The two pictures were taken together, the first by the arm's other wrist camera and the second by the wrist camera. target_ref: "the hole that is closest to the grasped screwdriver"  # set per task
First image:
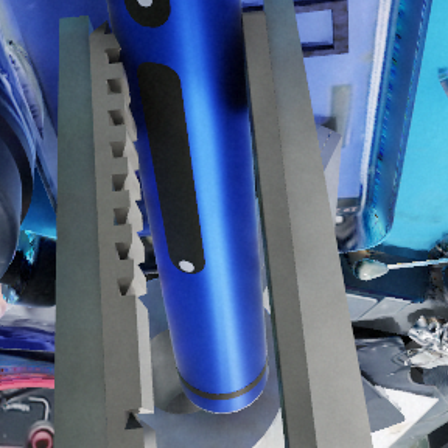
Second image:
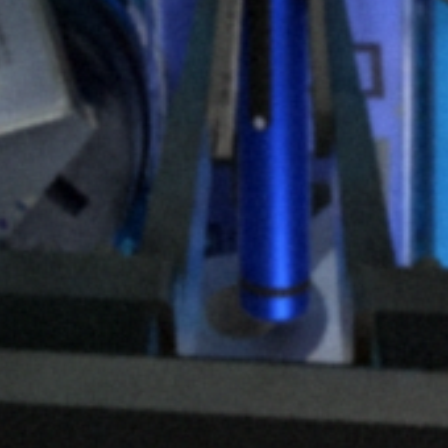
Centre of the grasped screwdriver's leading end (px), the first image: (224, 377)
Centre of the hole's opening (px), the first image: (182, 368)
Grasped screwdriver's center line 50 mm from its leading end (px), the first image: (199, 188)
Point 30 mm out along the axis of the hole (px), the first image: (165, 303)
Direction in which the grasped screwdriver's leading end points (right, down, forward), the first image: [0.08, 0.75, 0.66]
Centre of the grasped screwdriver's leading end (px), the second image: (274, 307)
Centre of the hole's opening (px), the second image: (241, 310)
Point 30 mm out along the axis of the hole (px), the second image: (238, 187)
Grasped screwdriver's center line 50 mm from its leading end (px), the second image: (272, 77)
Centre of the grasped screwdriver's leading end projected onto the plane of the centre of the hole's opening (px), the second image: (275, 325)
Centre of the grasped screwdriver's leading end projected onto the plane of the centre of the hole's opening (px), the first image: (225, 385)

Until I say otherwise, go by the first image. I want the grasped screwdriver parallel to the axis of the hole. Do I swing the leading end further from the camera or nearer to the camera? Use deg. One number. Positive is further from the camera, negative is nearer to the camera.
13

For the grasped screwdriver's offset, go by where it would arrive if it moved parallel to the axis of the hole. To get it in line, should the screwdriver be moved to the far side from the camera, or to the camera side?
To the far side from the camera, 5.0 mm.

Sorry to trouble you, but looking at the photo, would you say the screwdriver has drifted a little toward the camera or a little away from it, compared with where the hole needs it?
toward

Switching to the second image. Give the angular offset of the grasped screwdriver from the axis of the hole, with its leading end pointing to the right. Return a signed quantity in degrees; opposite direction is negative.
-1

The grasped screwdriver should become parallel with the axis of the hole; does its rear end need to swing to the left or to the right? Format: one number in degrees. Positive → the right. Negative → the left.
-1
